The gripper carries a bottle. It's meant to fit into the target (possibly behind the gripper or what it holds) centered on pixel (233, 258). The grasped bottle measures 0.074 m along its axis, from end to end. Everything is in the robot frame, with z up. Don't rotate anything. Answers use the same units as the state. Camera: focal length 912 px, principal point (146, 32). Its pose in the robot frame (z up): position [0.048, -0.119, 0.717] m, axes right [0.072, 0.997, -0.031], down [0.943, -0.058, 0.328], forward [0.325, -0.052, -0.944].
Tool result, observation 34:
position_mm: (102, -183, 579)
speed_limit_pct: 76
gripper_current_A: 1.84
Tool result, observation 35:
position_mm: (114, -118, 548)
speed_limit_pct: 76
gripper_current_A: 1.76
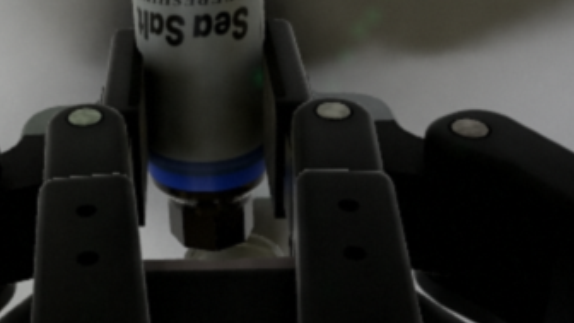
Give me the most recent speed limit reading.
76%

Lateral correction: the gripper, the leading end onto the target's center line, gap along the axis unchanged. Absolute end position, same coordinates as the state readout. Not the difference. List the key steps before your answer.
Now at (114, -118, 548)
Move by (0, 4, -2)
x: 114 + 0 = 114
y: -118 + 4 = -114
z: 548 - 2 = 546
Answer: (114, -114, 546)

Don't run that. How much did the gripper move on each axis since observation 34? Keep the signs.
(12, 65, -31)
